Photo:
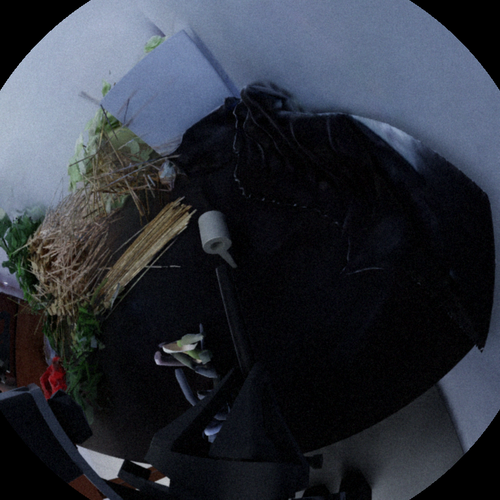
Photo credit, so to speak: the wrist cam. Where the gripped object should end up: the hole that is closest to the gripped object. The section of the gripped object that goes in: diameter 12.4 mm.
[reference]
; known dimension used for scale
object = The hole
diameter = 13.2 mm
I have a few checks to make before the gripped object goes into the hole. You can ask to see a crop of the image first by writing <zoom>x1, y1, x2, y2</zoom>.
<zoom>180, 200, 300, 320</zoom>
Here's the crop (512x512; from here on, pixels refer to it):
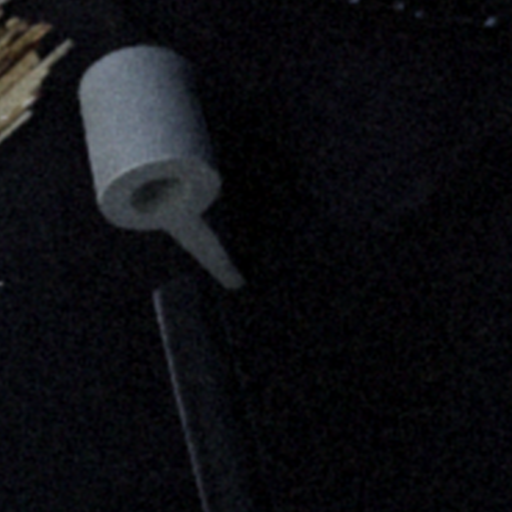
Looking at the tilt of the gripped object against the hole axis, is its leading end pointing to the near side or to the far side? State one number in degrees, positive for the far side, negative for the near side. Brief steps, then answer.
Leading end at x=184, y=289
30 mm back along its center line: x=219, y=432
If it were straight, that would be at x=221, y=432
The difference has a component of 0.3 px to the near side
At about 1.62 px/mm, that's 0.3 / 1.62 = 0.2 mm
Its back end leans asin(0.2 / 30) = 0° that way
Final answer: 0
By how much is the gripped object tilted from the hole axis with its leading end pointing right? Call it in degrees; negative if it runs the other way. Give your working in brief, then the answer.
Leading end at x=184, y=289
30 mm back along its center line: x=219, y=432
If it were straight, that would be at x=221, y=432
The difference has a component of 1.7 px left
At about 5.52 px/mm, that's 1.7 / 5.52 = 0.3 mm
Its back end leans asin(0.3 / 30) = 1° that way, so its leading end points right
Final answer: 1
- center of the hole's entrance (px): x=160, y=196
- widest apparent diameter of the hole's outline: 64 px
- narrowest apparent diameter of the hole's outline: 34 px
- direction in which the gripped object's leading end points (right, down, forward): [-0.27, -0.82, 0.50]
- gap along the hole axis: 21.0 mm
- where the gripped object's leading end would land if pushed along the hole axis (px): x=163, y=201
